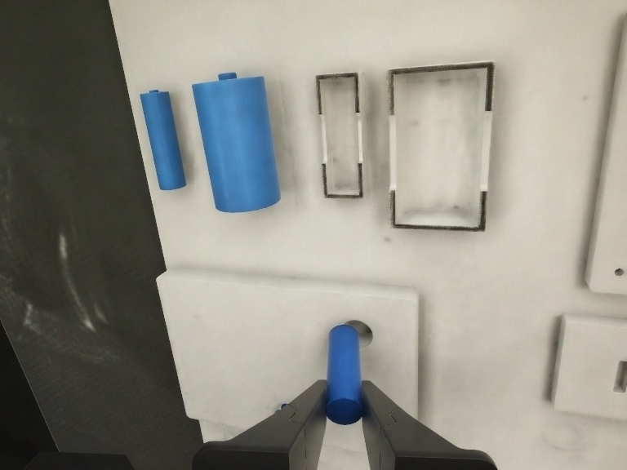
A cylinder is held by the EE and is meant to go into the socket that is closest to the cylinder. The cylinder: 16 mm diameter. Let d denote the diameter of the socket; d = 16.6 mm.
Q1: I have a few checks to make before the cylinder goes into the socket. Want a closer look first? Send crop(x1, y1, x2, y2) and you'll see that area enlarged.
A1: crop(260, 300, 410, 450)
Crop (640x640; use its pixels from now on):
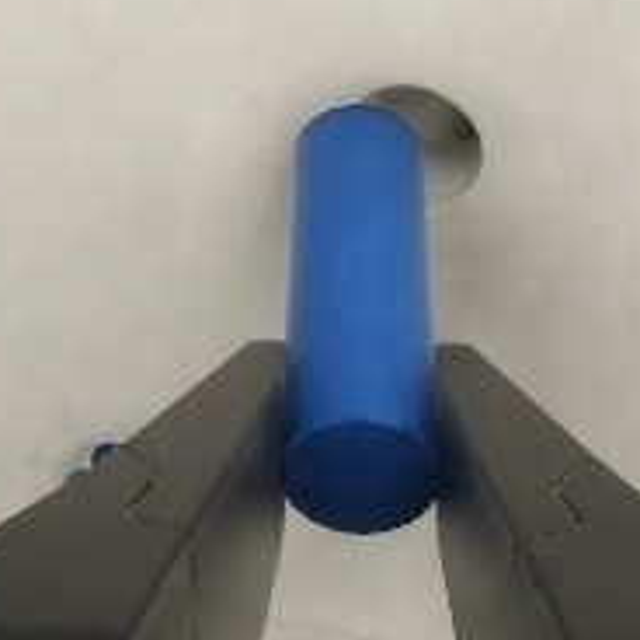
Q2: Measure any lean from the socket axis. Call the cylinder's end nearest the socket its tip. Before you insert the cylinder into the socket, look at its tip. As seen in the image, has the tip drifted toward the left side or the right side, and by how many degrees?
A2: The left side, 15 degrees
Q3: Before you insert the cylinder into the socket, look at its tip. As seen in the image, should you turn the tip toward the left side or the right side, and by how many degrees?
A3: The right side, 15 degrees
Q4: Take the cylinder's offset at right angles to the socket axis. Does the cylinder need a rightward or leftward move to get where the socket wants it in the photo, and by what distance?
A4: Rightward, 5.6 mm
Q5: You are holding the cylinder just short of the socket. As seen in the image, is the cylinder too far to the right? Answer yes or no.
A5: No
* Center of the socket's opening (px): (413, 146)
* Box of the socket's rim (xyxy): [347, 86, 480, 205]
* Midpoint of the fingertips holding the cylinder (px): (373, 371)
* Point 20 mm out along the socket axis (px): (372, 245)
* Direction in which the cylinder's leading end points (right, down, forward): [0.06, -0.42, 0.90]
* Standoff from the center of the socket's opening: 4.3 mm
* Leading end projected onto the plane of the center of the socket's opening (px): (366, 136)
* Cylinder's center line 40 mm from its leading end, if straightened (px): (257, 377)
